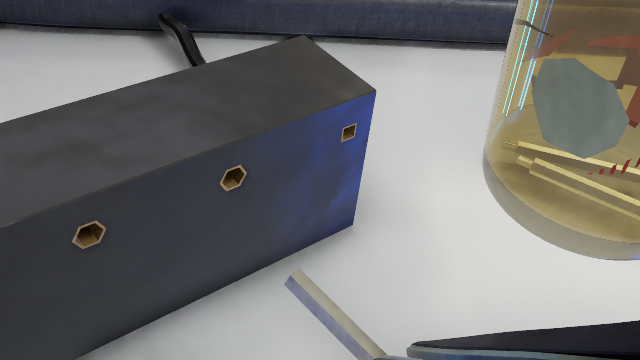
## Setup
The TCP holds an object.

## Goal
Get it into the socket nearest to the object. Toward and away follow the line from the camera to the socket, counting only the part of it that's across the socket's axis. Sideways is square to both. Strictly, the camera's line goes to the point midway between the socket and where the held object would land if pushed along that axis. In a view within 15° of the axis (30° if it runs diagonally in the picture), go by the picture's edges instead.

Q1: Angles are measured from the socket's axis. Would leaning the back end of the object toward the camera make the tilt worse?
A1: No
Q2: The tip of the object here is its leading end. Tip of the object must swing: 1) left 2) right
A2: 2
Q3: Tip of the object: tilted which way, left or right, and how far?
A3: 3° to the left
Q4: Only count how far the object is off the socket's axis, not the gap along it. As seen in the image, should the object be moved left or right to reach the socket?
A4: Right
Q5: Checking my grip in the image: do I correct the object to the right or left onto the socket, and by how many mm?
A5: Right, 5 mm
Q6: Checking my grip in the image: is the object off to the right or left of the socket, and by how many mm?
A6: Left, 5 mm
